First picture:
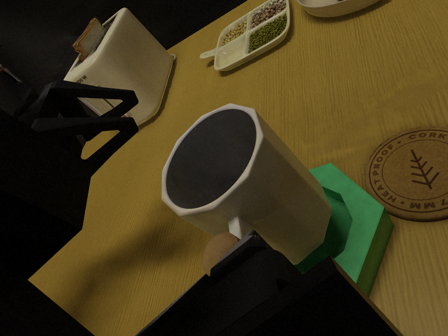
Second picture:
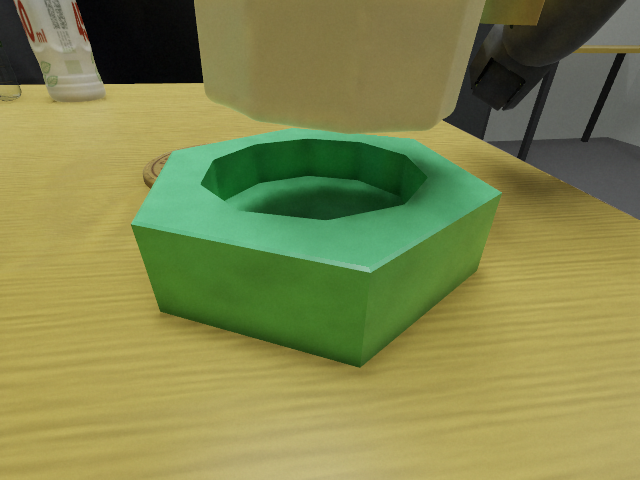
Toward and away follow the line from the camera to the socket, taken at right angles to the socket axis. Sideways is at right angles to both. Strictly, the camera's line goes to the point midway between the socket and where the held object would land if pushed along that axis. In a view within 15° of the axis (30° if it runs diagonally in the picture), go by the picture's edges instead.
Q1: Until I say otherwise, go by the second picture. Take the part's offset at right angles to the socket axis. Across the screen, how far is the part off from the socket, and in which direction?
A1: 5.5 mm to the right
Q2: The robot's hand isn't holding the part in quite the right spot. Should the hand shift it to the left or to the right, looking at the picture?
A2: It should shift it to the left.
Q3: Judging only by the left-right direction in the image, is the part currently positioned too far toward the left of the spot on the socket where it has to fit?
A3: No
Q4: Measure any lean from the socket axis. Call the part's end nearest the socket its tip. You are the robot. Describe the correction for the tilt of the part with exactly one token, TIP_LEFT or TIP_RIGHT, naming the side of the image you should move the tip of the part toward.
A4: TIP_RIGHT
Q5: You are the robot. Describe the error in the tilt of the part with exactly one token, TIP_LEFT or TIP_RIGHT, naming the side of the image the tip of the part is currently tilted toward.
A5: TIP_LEFT
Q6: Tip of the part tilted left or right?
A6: Left
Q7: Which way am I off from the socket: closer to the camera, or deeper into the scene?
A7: Closer to the camera.
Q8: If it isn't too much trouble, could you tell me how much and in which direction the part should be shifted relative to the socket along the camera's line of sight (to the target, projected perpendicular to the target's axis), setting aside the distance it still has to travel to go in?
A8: 3.8 mm away from the camera
